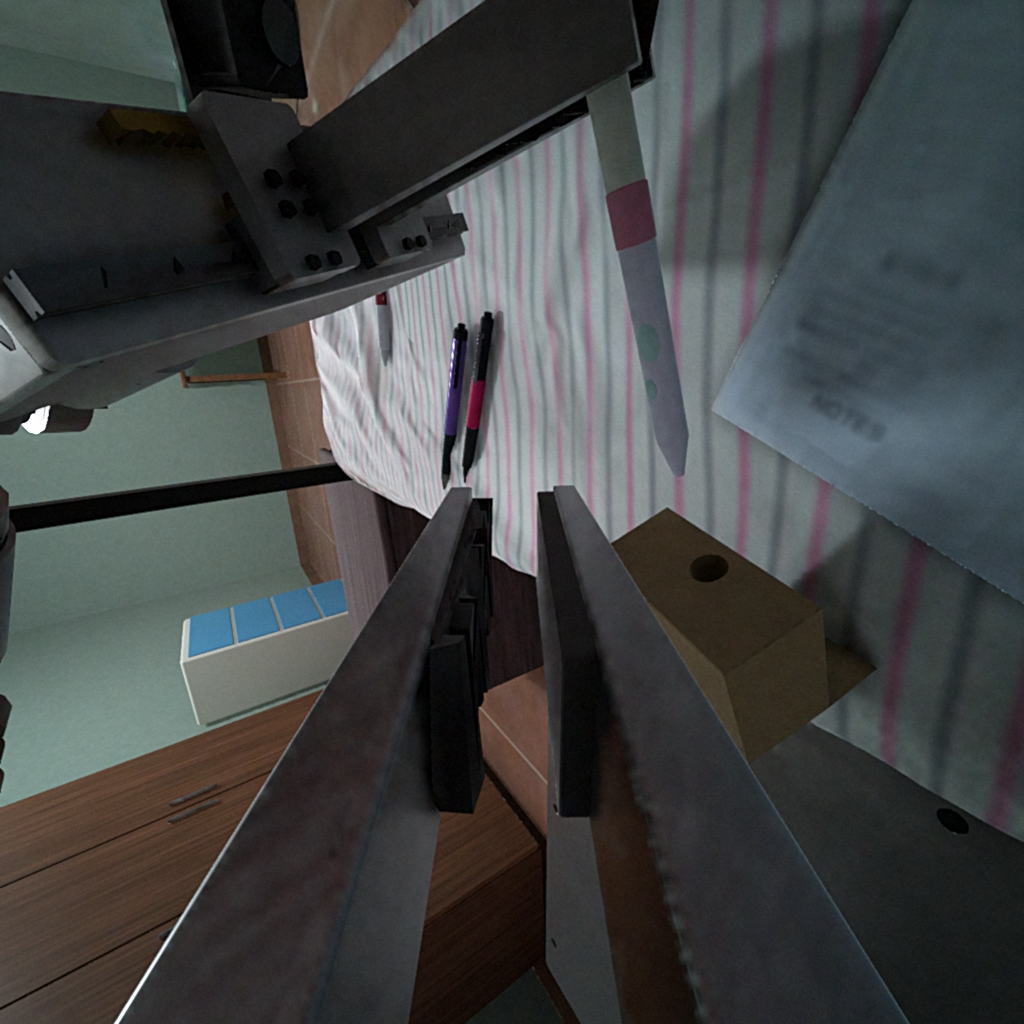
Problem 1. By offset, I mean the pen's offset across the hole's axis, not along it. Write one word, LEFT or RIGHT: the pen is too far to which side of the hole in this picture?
LEFT

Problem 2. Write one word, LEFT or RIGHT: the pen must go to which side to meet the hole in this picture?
RIGHT

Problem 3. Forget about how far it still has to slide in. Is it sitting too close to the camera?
No

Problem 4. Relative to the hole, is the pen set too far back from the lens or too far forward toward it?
Too far back from the lens, 13.0 mm.

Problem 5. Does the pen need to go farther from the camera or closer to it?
Closer to the camera, by 13.0 mm.

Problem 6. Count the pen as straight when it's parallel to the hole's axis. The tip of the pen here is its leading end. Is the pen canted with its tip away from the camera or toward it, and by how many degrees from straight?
Tip toward the camera, 9°

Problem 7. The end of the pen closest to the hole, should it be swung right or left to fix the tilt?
It should be swung right.

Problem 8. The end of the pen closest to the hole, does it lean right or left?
It leans left.

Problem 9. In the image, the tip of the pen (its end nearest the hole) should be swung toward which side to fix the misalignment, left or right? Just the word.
right
